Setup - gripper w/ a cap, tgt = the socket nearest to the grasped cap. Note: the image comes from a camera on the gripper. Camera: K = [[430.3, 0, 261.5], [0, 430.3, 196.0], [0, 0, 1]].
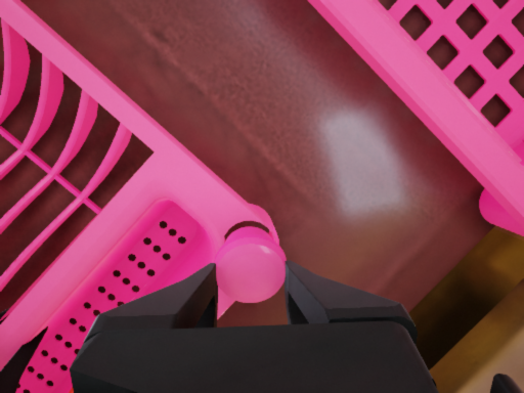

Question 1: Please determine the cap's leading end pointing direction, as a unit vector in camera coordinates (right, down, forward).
[-0.06, -0.38, 0.92]

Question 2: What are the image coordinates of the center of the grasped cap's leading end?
[249, 249]

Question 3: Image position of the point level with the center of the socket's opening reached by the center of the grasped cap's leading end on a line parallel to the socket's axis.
[248, 246]

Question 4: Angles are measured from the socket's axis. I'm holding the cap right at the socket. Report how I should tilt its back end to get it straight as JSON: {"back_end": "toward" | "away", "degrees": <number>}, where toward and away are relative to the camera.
{"back_end": "toward", "degrees": 12}

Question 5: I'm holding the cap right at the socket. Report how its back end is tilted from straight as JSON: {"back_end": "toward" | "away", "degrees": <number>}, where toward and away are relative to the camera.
{"back_end": "away", "degrees": 12}

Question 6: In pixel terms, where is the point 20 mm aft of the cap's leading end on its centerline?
[250, 274]

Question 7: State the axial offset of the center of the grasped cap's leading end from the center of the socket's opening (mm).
4.6 mm

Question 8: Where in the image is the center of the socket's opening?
[248, 246]

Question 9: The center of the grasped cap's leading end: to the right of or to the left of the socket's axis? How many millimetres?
Right, 0.2 mm

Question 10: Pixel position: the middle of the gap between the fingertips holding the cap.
[250, 276]

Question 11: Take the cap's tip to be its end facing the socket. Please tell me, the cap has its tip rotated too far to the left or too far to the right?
Too far to the right.

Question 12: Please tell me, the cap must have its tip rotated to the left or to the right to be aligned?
To the left.
